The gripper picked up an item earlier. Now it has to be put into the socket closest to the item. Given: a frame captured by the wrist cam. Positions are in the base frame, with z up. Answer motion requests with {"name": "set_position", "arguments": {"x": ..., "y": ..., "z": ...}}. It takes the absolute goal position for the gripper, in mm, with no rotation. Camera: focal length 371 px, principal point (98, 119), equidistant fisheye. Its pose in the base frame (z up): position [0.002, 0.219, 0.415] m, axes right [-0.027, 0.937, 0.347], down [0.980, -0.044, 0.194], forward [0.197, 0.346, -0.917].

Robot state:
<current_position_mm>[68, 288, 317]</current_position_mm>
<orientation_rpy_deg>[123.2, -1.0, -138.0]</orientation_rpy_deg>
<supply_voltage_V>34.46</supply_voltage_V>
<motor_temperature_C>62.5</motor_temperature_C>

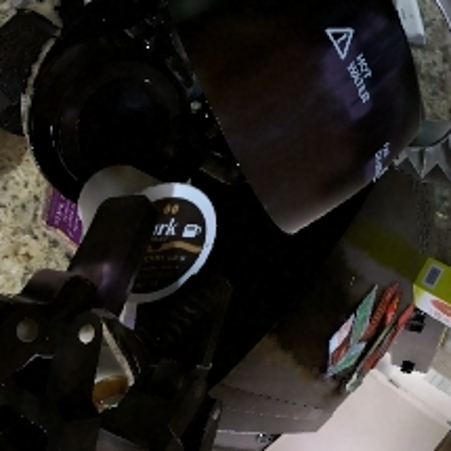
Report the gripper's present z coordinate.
317 mm
